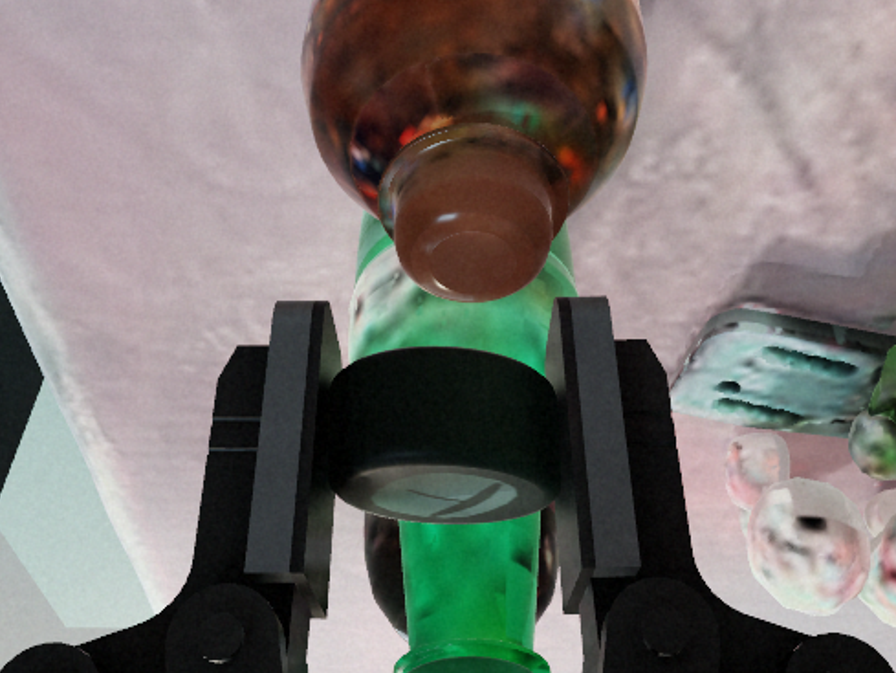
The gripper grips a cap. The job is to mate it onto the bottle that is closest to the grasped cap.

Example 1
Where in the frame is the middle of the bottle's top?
(473, 263)
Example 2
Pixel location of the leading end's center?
(442, 387)
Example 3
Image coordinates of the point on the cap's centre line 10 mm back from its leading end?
(442, 456)
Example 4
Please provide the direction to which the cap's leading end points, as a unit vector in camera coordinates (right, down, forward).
[0.00, -0.90, 0.44]
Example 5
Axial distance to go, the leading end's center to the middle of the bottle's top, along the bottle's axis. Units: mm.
29.1 mm
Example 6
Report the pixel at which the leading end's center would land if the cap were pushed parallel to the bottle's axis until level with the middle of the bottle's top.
(445, 242)
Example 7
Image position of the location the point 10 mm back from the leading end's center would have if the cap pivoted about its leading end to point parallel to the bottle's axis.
(441, 447)
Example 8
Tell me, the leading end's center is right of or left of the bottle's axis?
left
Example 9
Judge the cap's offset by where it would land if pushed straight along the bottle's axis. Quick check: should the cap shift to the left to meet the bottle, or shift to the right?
It should shift to the right.
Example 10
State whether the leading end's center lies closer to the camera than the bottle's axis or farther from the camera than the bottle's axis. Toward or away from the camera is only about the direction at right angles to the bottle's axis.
closer
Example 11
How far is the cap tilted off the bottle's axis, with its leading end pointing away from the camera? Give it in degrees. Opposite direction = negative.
-16
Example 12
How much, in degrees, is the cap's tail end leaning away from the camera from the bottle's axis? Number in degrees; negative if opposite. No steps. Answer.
16
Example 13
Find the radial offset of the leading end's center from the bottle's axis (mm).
6.3
